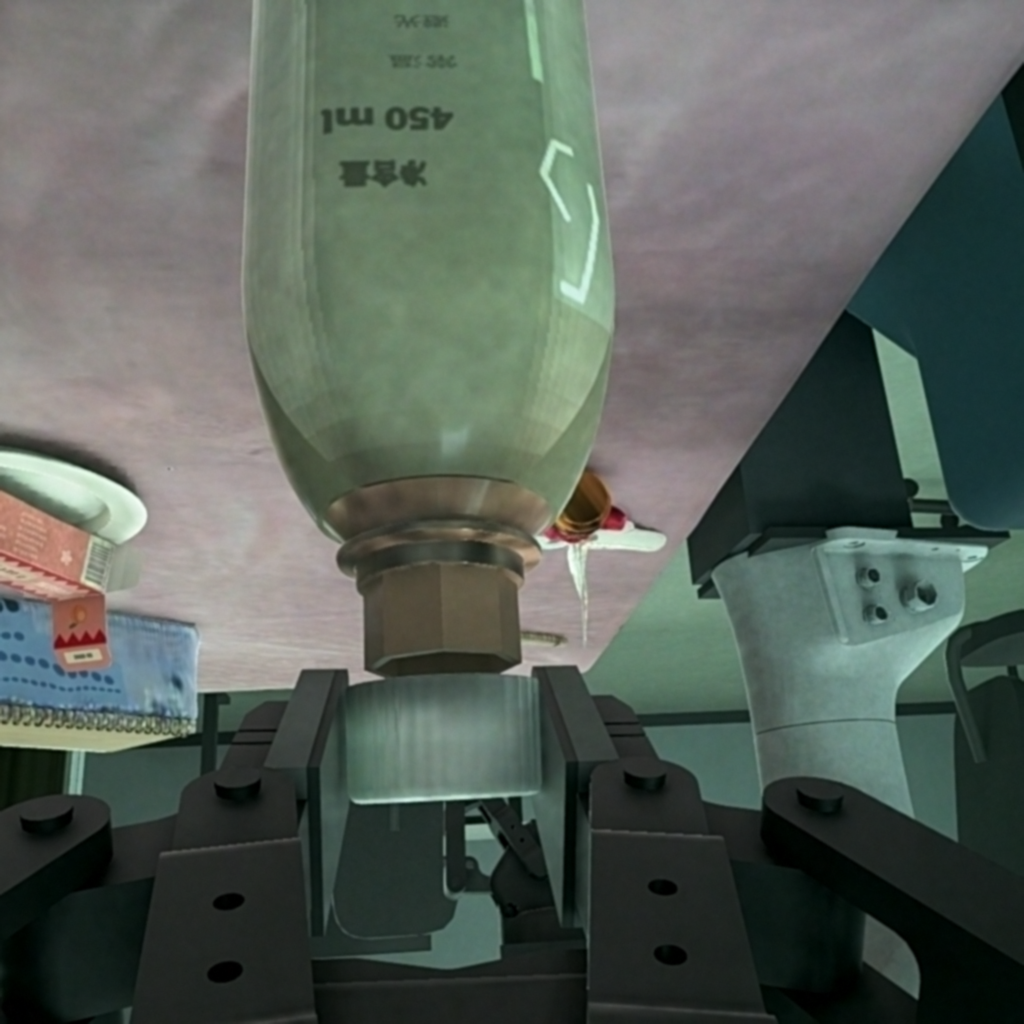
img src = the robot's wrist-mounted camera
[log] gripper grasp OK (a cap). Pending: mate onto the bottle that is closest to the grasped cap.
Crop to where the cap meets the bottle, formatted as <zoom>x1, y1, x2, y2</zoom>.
<zoom>260, 560, 570, 870</zoom>
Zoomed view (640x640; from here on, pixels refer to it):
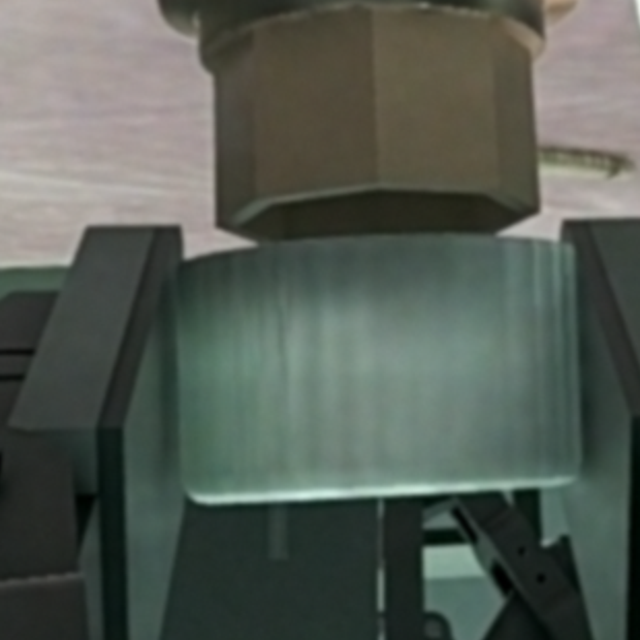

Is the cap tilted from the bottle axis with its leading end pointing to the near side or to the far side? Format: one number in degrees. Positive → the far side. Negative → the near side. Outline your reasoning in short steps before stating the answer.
If it were straight, the cap would be seen about 79° from end-on
It's seen about 84° from end-on
Its back end leans 84 - 79 = 5° to the far side, so its leading end points to the near side
So: -5

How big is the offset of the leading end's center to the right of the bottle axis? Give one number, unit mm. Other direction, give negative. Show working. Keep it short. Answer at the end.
Leading end at [378, 257], bottle at [379, 220]
Gap along the axis ≈ 2.7 mm
Pushed straight on, it lands at [376, 220]
Its miss has a component of 2.9 px left
Scale that way ≈ 13.82 px/mm
Offset = 2.9 / 13.82 = 0.2 mm
So: -0.2

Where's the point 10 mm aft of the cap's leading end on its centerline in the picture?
[382, 399]

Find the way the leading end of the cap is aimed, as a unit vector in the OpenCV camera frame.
[-0.05, -0.96, 0.26]

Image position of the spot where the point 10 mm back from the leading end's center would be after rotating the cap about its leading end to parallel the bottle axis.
[382, 398]
